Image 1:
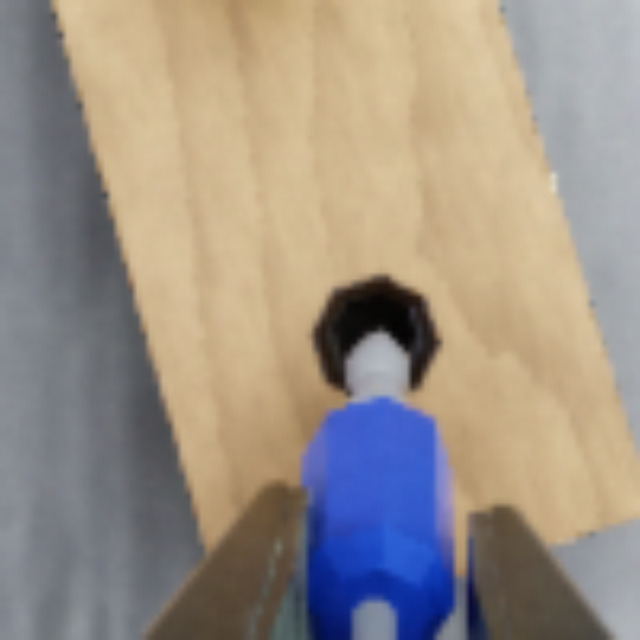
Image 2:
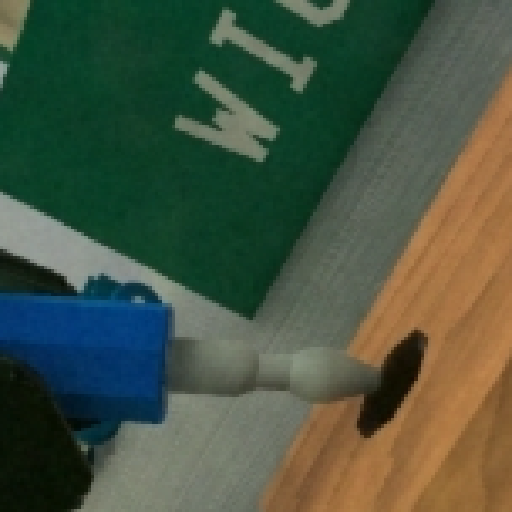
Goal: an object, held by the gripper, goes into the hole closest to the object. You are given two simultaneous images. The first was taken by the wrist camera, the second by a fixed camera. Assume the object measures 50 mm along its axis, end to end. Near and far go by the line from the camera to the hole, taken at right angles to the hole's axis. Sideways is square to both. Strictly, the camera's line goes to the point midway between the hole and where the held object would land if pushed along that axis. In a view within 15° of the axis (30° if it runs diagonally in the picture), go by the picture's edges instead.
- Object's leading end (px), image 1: (378, 340)
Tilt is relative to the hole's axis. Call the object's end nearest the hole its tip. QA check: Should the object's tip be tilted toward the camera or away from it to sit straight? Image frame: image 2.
The tip should be tilted 10.5° away from the camera.
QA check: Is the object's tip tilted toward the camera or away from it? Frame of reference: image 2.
The tip is tilted 10.5° toward the camera.
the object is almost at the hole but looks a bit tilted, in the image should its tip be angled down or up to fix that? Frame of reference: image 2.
its tip should be angled down.
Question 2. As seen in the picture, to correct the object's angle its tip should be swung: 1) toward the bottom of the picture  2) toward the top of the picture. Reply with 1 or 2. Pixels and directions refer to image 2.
1
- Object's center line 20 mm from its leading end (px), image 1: (376, 483)
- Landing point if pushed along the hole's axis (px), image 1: (378, 339)
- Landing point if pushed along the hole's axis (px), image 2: (391, 385)
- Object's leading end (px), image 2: (380, 380)
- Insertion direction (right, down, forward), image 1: [-0.06, 0.16, 0.99]
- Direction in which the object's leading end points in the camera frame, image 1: [-0.05, -0.27, 0.96]
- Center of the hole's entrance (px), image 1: (375, 340)
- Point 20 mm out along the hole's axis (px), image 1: (376, 352)
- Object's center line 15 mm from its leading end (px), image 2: (193, 366)
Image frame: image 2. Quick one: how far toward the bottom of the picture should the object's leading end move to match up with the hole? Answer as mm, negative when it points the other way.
-0.1
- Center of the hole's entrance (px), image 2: (390, 384)
